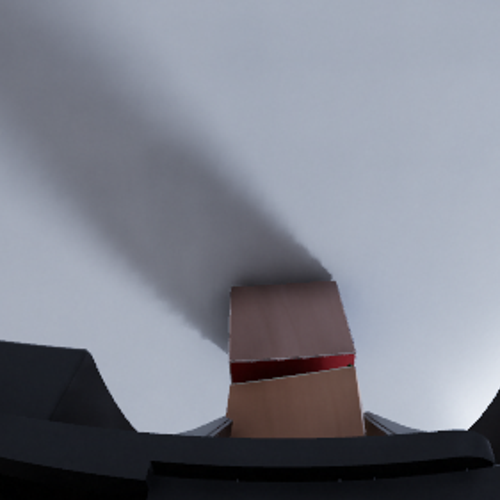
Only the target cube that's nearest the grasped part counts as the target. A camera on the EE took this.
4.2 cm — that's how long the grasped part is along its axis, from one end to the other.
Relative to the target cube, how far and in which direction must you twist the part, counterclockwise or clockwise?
Twist it 12° clockwise.

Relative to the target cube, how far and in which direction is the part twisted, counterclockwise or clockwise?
It's twisted 12° counterclockwise.

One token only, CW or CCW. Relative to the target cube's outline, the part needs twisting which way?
CW

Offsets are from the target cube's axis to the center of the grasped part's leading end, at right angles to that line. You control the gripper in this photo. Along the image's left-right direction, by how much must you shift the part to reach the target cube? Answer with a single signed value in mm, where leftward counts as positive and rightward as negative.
+2.7 mm

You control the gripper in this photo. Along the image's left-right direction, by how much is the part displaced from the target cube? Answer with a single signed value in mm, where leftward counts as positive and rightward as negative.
-2.7 mm

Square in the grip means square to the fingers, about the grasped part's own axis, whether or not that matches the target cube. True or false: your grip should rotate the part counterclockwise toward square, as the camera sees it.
False

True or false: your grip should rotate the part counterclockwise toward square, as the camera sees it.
False

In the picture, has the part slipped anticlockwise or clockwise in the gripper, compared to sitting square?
anticlockwise

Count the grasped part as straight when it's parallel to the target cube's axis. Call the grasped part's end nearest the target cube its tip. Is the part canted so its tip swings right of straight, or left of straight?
Right

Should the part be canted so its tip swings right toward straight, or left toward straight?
Left

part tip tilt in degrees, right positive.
5
